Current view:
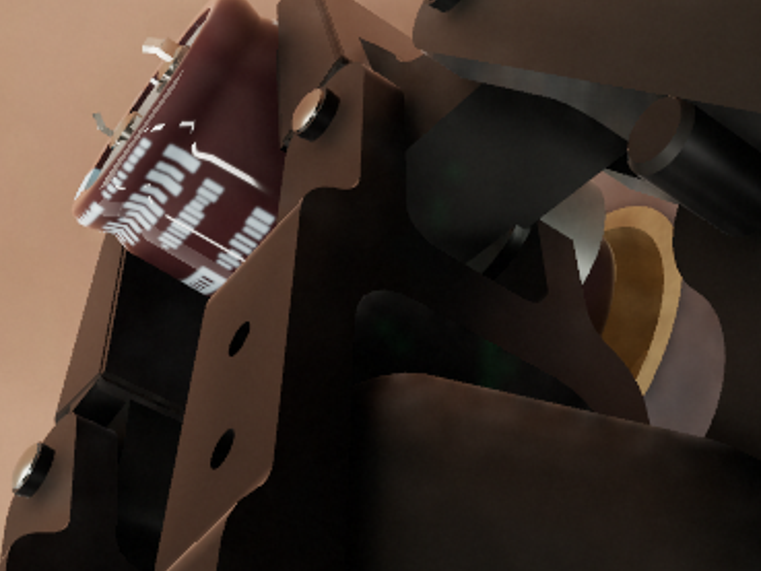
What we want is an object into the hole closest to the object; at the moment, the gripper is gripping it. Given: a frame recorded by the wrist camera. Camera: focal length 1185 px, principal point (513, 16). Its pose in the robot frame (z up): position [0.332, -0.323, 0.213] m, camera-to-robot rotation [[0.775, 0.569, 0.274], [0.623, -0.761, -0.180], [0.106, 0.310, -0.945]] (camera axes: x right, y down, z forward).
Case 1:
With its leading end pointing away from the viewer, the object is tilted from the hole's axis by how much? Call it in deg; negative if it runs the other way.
0

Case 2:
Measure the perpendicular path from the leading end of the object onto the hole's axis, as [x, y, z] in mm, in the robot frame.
[0.0, 1.4, 3.0]

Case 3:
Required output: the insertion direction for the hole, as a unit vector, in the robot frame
[1.00, 0.00, 0.00]

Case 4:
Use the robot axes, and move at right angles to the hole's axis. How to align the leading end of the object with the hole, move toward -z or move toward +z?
+z

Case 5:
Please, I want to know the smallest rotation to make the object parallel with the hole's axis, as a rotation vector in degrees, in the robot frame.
[0, 0, -1]

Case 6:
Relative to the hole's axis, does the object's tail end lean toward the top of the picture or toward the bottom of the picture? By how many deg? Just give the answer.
Down, 1°

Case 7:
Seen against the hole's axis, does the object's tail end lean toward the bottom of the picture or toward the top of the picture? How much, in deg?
Down, 1°

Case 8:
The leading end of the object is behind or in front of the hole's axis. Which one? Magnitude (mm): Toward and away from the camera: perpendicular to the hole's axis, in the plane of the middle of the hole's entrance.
Behind, 3.3 mm

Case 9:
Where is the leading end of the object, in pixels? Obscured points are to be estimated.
(541, 339)

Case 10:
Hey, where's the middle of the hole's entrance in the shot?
(564, 353)

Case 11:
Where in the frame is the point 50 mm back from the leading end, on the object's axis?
(223, 143)

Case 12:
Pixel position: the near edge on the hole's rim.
(627, 394)

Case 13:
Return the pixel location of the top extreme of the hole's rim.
(638, 228)

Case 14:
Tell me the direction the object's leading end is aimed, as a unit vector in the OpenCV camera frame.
[0.78, 0.56, 0.28]

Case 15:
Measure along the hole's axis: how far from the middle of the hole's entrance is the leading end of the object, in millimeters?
2.3 mm

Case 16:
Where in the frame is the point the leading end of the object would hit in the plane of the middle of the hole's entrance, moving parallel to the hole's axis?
(554, 348)
